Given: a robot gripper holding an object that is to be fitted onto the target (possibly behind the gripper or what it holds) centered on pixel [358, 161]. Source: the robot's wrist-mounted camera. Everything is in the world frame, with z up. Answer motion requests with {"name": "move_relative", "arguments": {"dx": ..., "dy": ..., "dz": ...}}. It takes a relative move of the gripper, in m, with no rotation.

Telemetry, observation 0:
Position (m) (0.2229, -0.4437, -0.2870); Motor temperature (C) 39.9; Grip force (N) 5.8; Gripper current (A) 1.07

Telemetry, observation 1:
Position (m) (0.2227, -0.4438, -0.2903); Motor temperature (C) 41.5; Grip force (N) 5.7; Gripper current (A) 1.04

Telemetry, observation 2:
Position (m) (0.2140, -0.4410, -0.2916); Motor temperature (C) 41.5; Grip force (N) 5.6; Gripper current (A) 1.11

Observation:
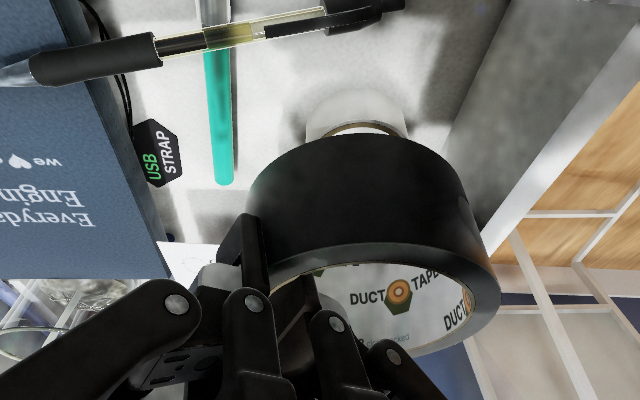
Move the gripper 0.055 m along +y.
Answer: {"name": "move_relative", "arguments": {"dx": 0.0000, "dy": 0.0550, "dz": 0.0000}}
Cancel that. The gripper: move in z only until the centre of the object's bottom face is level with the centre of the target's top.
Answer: {"name": "move_relative", "arguments": {"dx": 0.0000, "dy": 0.0000, "dz": -0.0201}}
